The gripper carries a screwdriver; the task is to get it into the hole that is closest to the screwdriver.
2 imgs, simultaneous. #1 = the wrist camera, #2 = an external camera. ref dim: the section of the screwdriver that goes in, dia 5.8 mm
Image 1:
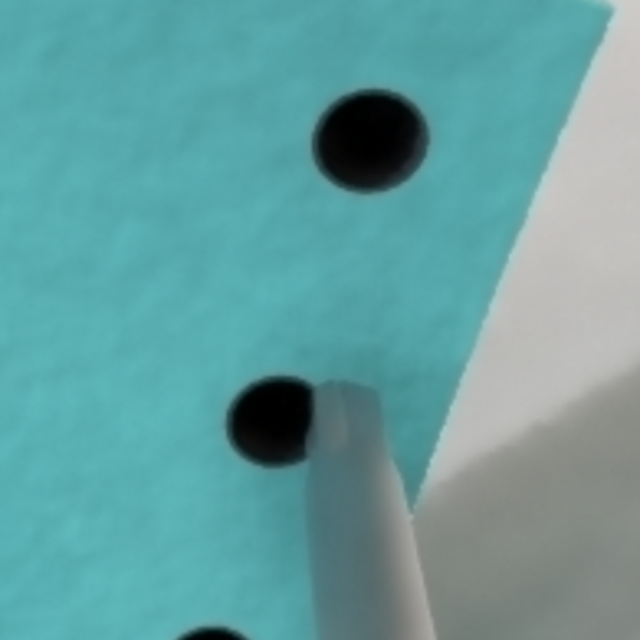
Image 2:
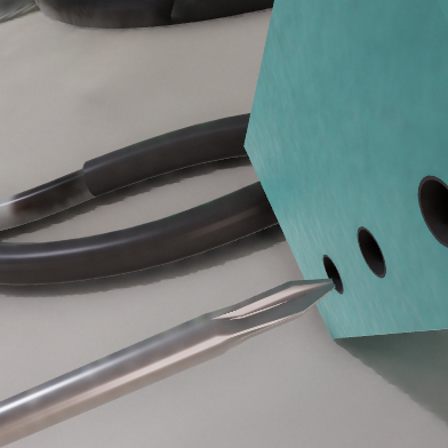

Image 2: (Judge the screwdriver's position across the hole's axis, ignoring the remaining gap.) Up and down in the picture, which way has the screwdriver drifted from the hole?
Down

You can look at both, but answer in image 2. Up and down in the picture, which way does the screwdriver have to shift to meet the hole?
Up

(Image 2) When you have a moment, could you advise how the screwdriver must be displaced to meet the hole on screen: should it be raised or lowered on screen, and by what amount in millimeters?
Raised, 1.7 mm

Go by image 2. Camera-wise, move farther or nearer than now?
Farther
